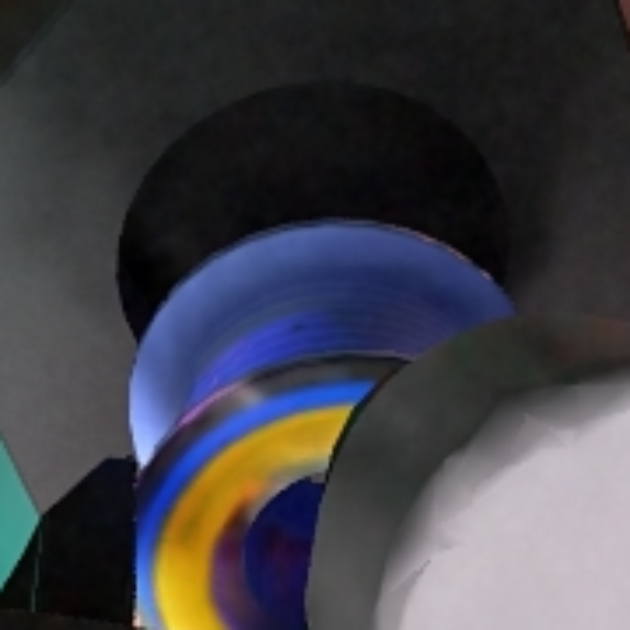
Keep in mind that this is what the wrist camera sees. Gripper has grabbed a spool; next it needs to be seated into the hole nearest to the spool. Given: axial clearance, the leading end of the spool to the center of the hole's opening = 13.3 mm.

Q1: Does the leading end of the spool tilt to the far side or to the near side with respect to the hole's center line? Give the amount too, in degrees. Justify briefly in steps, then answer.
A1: Leading end at [334, 400]
10 mm back along its center line: [337, 458]
If it were straight, that would be at [349, 458]
The difference has a component of 3.4 px to the near side
At about 8.41 px/mm, that's 3.4 / 8.41 = 0.4 mm
Its back end leans asin(0.4 / 10) = 2° that way, so its leading end points to the far side
So: 2° to the far side

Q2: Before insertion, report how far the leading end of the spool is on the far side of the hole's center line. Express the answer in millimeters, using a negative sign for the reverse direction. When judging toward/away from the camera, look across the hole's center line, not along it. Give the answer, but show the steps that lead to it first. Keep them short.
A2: Leading end at [334, 400], hole at [314, 260]
Gap along the axis ≈ 13.3 mm
Pushed straight in, it lands at [317, 330]
Its miss has a component of 69.0 px to the far side
Scale that way ≈ 7.77 px/mm
Offset = 69.0 / 7.77 = 8.9 mm
So: 8.9

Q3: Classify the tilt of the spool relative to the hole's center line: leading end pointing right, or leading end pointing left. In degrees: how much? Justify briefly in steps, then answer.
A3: Leading end at [334, 400]
10 mm back along its center line: [337, 458]
If it were straight, that would be at [349, 458]
The difference has a component of 11.3 px left
At about 9.96 px/mm, that's 11.3 / 9.96 = 1.1 mm
Its back end leans asin(1.1 / 10) = 6° that way, so its leading end points right
So: 6° right

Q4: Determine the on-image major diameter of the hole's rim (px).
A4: 396

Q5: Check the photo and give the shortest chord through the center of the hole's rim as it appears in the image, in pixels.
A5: 340

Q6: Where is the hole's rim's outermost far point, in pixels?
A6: [356, 423]

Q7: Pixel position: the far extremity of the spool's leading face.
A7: [378, 570]

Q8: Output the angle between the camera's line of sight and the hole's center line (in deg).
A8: 31

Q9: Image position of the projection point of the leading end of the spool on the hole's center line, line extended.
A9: [332, 325]

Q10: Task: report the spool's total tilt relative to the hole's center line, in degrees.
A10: 7
